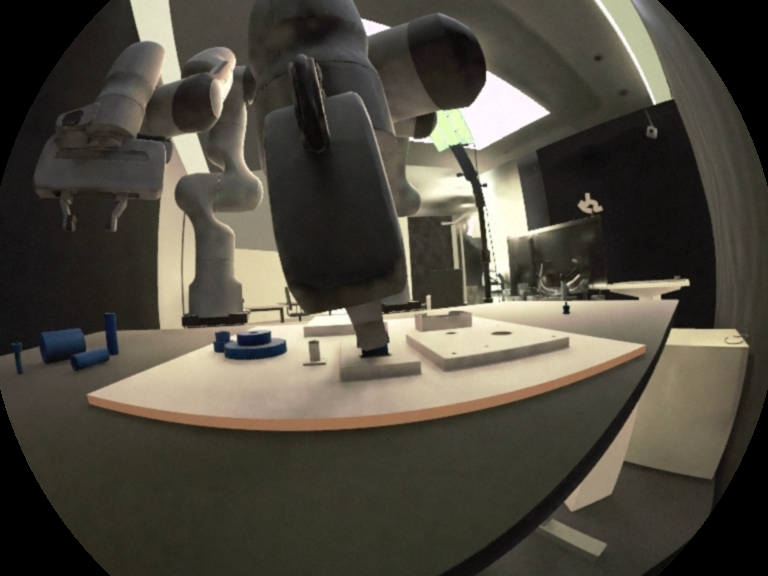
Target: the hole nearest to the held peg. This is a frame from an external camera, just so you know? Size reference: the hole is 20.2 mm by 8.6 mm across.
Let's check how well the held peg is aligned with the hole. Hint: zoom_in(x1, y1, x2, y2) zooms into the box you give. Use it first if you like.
zoom_in(330, 300, 430, 400)
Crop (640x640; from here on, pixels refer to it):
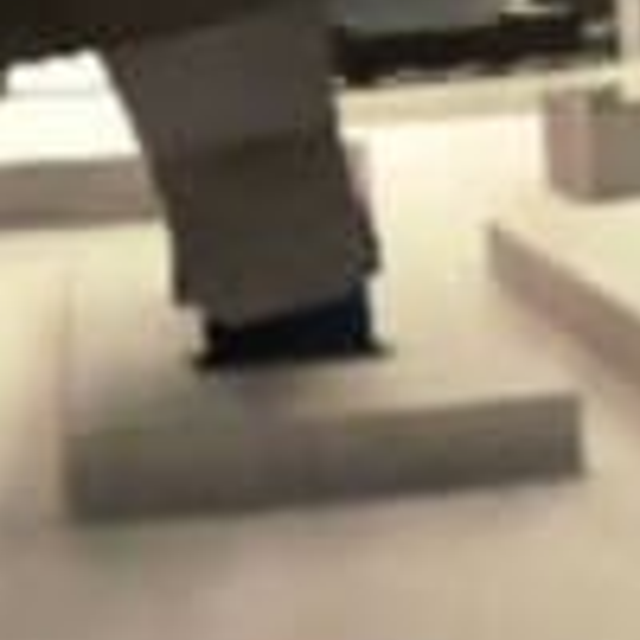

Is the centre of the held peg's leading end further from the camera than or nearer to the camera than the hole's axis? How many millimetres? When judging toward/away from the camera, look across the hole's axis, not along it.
Can't tell exactly from this view: probably between 11 mm nearer and 2 mm further. A closer look or another angle would help.

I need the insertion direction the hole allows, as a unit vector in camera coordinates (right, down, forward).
[0.05, 1.00, -0.01]

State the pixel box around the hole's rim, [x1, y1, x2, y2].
[193, 339, 388, 372]

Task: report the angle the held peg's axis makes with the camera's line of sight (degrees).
65.8°

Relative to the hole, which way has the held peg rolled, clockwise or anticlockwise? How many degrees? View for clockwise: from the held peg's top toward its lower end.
clockwise, 2.8°

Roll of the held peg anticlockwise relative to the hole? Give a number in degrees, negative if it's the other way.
-2.8

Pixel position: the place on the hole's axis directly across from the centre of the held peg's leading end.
(289, 345)

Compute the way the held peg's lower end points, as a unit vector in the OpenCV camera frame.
[0.08, 0.98, 0.18]

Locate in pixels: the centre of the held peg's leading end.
(289, 344)

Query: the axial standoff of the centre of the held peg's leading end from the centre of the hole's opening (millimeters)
1 mm

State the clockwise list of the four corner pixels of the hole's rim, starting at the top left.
(193, 354), (375, 339), (388, 357), (198, 372)

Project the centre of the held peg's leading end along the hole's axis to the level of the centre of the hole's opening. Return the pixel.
(290, 355)

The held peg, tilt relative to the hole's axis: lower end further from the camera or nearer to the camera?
further

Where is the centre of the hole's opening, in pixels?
(289, 356)

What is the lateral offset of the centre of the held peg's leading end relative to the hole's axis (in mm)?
0 mm
